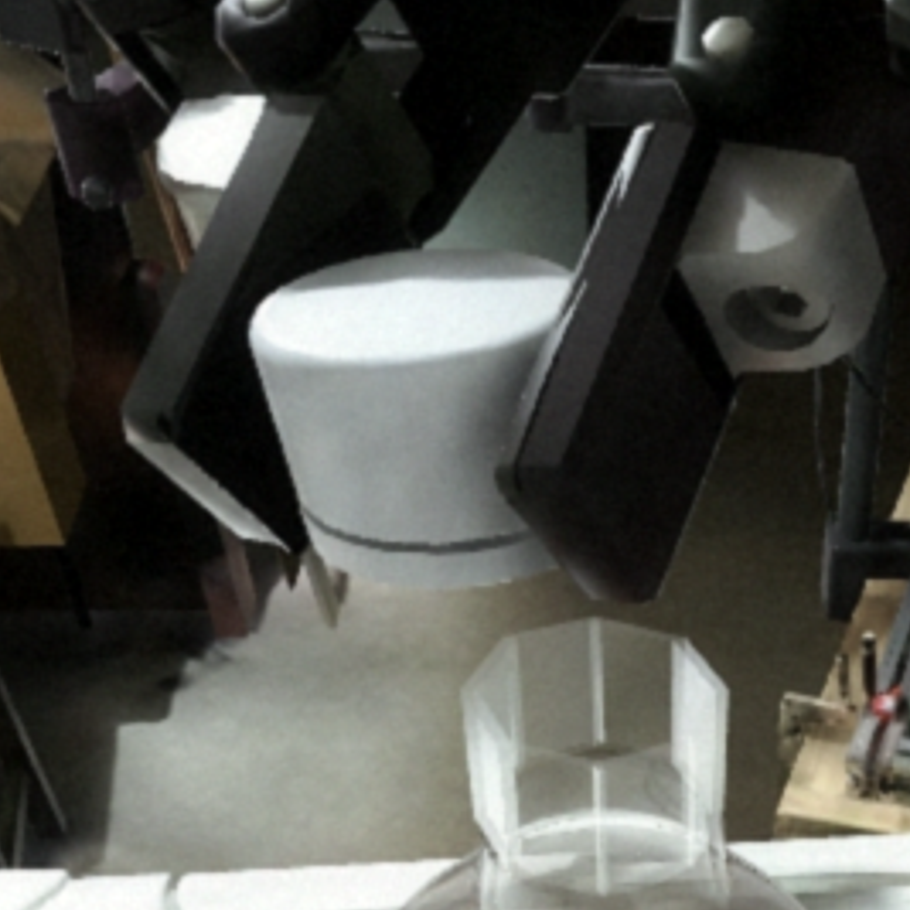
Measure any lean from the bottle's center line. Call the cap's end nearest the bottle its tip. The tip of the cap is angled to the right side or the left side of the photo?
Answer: It is angled to the right side.
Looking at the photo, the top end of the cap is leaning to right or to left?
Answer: left
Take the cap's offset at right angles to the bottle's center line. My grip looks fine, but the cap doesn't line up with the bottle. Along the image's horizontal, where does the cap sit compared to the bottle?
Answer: To the left of it.
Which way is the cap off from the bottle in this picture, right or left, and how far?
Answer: Left, 10.6 mm
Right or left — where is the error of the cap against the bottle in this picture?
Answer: Left
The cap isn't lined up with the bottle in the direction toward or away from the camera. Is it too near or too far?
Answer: Too far
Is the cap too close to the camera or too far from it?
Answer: Too far
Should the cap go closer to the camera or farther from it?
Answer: Closer
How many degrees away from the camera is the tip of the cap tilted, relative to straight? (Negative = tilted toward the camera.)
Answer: -3°
